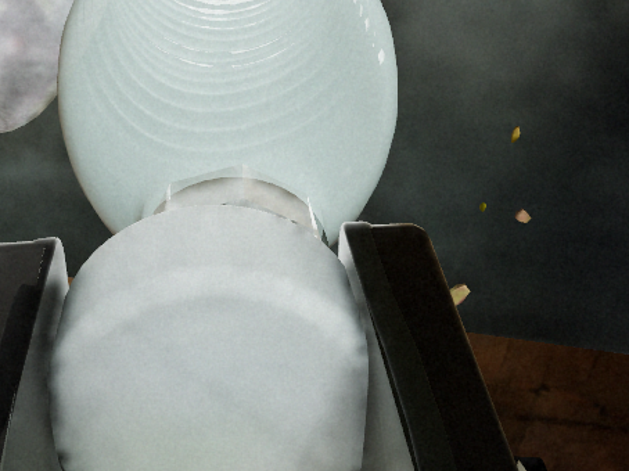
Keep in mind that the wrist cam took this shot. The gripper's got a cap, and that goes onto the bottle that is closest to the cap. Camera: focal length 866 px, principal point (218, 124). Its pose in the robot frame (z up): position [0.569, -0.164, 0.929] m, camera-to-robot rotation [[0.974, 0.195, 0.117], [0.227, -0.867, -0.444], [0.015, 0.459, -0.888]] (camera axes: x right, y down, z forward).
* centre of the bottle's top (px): (233, 283)
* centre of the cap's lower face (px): (212, 337)
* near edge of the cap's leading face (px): (207, 202)
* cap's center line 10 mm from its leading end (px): (214, 408)
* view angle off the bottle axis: 38°
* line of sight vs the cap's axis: 37°

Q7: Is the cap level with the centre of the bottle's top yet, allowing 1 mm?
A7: no
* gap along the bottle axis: 22 mm
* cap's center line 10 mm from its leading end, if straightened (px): (213, 415)
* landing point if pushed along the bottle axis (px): (211, 214)
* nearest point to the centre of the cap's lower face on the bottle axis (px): (240, 414)

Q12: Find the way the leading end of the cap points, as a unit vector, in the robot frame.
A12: [0.01, -0.07, -1.00]

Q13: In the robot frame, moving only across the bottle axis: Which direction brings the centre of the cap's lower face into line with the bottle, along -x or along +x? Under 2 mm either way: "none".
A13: +x

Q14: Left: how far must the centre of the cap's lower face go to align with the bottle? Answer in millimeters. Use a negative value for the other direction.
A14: -2

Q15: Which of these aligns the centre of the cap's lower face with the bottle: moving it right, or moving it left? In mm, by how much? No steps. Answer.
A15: right, 2 mm

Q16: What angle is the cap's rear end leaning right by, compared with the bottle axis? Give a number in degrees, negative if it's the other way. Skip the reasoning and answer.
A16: 1

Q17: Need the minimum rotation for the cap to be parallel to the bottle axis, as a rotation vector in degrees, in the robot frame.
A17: [4, 0, 0]

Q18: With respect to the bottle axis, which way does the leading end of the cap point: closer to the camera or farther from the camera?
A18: farther

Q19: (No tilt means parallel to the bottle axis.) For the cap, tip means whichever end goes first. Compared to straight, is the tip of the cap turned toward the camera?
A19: No

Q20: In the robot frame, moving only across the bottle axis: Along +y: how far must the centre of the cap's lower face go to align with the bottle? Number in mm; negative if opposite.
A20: -9

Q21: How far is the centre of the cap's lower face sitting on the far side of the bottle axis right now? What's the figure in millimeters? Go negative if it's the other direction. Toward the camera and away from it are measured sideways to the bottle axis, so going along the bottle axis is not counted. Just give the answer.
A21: -10

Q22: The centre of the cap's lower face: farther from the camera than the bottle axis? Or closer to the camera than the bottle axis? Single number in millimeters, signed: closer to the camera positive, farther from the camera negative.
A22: 10
